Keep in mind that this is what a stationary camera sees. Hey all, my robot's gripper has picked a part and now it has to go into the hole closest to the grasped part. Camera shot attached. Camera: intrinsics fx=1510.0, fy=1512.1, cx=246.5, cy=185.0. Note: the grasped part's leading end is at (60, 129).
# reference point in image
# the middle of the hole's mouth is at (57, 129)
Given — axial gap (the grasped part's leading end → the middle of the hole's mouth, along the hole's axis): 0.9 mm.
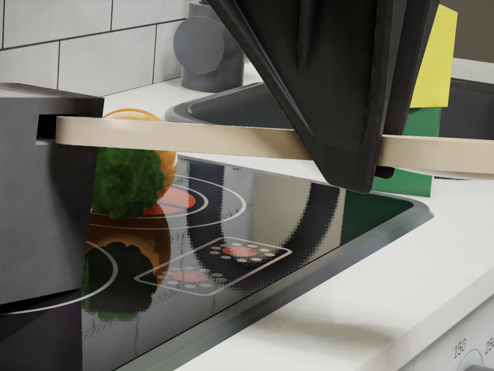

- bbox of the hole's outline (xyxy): [35, 114, 78, 145]
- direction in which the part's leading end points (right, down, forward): [-0.93, -0.07, 0.36]
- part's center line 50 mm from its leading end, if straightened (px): (208, 156)
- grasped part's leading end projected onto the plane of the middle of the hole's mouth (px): (57, 129)

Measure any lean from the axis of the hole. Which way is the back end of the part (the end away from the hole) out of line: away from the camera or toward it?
Away from the camera

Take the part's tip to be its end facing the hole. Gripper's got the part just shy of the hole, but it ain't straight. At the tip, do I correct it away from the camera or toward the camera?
Away

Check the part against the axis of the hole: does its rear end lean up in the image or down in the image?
up

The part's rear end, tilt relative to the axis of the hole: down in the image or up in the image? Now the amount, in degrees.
up, 6.0°

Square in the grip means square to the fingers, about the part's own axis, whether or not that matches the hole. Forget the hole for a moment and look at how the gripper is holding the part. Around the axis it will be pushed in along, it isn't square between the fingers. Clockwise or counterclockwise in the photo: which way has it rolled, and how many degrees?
clockwise, 8.5 degrees

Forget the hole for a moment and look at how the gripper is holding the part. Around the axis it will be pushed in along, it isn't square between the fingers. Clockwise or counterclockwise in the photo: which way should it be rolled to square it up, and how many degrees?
counterclockwise, 8.5 degrees
